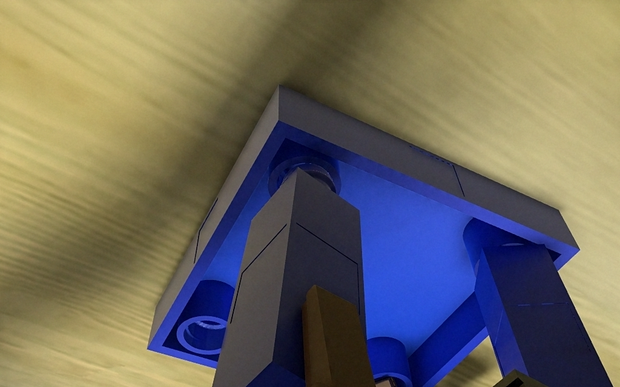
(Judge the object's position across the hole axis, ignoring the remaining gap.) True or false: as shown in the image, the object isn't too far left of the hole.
True
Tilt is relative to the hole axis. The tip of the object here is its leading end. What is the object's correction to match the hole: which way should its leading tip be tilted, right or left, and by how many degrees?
Left, 4 degrees
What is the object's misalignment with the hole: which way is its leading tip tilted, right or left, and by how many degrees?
Right, 4 degrees
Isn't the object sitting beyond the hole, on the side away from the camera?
No
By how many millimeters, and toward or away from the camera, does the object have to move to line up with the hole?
5.7 mm away from the camera.
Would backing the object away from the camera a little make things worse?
No
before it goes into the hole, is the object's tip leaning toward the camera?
no
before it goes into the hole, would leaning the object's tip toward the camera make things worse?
no
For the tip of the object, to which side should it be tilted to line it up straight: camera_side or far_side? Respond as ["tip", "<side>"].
["tip", "camera_side"]
